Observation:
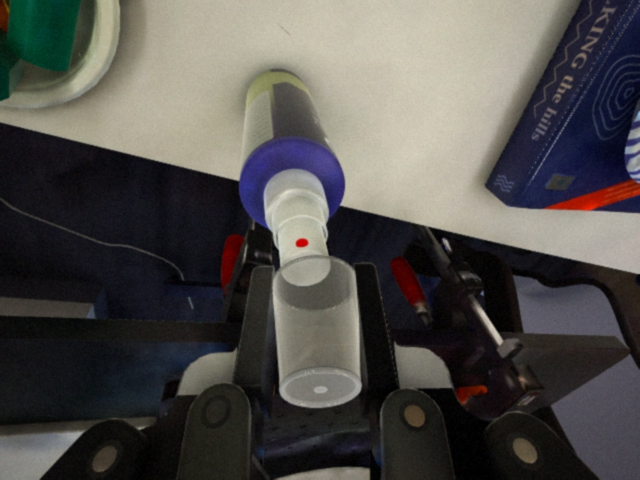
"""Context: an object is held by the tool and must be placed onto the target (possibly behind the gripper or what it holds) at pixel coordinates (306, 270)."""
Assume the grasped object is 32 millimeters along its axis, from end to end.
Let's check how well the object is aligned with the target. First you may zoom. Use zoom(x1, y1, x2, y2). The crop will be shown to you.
zoom(110, 180, 400, 470)
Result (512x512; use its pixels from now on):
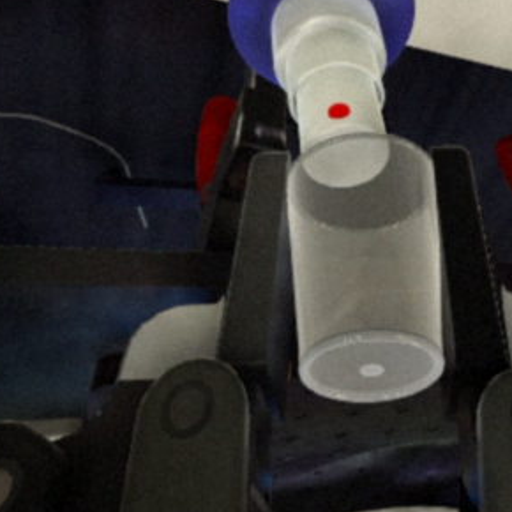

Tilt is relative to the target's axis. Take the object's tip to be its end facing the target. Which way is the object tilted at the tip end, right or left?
Right

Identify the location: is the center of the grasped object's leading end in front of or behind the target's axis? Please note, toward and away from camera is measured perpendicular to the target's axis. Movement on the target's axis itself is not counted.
in front

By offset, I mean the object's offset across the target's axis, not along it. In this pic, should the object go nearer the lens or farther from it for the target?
Farther

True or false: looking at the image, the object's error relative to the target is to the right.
True

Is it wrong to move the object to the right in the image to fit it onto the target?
Yes

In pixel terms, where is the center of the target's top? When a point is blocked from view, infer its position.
(346, 159)

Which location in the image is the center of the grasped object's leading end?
(362, 185)

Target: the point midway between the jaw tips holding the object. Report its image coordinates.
(363, 187)

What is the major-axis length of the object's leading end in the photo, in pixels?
151 px

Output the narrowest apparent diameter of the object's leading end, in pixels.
100 px

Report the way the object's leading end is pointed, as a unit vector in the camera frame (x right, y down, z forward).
[-0.05, -0.66, 0.75]

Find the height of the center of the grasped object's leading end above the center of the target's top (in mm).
13.6 mm

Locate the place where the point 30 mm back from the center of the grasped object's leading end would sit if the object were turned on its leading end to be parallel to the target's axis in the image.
(394, 357)
